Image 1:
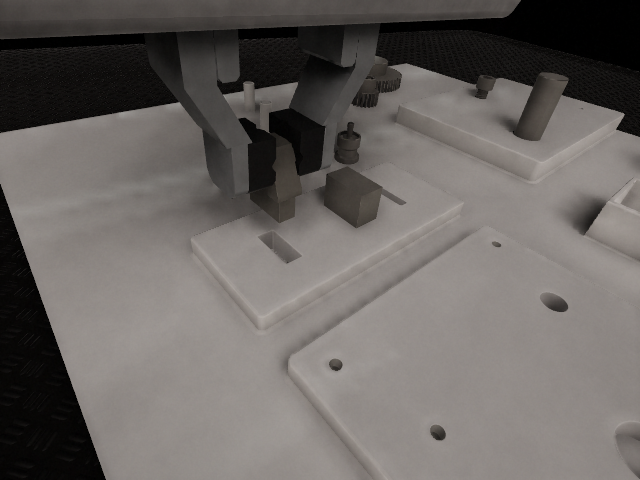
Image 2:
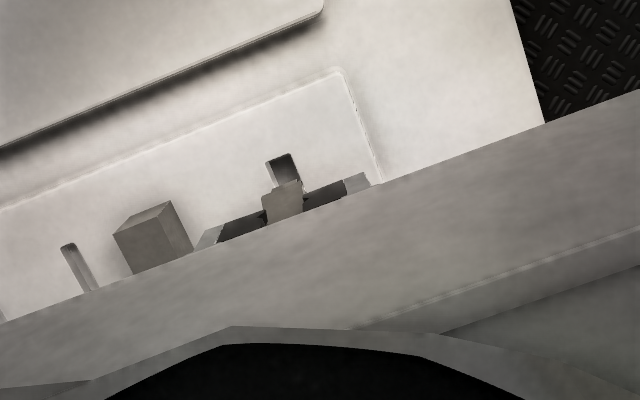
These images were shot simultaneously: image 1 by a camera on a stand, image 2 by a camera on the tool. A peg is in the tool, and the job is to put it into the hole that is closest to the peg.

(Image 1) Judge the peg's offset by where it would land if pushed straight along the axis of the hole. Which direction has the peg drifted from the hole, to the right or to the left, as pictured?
It has drifted to the left.
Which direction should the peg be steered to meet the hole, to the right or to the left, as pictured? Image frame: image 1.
It should be steered to the right.
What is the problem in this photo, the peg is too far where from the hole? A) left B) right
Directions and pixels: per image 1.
A
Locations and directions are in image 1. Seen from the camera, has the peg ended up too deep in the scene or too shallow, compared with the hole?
Too deep
